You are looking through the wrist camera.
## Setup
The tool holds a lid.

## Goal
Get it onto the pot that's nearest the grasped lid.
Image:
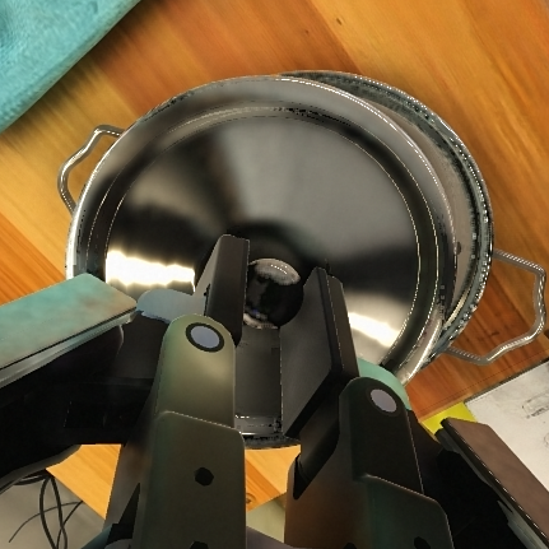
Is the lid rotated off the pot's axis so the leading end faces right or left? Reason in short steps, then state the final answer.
Leading end at (263, 279)
10 mm back along its center line: (266, 293)
If it were straight, that would be at (261, 297)
The difference has a component of 5.4 px right
At about 4.13 px/mm, that's 5.4 / 4.13 = 1.3 mm
Its tail end leans asin(1.3 / 10) = 7° that way, so its leading end points left
Final answer: left
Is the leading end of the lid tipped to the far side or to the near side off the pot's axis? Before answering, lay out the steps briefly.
Leading end at (263, 279)
10 mm back along its center line: (266, 293)
If it were straight, that would be at (261, 297)
The difference has a component of 4.6 px to the near side
At about 3.66 px/mm, that's 4.6 / 3.66 = 1.3 mm
Its tail end leans asin(1.3 / 10) = 7° that way, so its leading end points to the far side
Final answer: far side
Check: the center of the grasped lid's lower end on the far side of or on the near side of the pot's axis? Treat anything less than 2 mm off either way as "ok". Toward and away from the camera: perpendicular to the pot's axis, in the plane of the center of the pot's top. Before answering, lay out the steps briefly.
Leading end at (263, 279), pot at (306, 262)
Gap along the axis ≈ 11.4 mm
Pushed straight on, it lands at (266, 261)
Its miss has a component of 1.3 px to the far side
Scale that way ≈ 3.3 px/mm
Offset = 1.3 / 3.3 = 0.4 mm
Final answer: ok
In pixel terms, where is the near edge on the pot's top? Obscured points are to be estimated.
(320, 69)
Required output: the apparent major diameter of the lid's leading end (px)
330
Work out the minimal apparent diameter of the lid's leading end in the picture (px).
311
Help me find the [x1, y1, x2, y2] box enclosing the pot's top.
[128, 71, 494, 406]
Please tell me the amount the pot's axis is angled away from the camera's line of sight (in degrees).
24
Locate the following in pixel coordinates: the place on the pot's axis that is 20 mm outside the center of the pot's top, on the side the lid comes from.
(307, 296)
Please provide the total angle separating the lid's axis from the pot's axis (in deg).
11
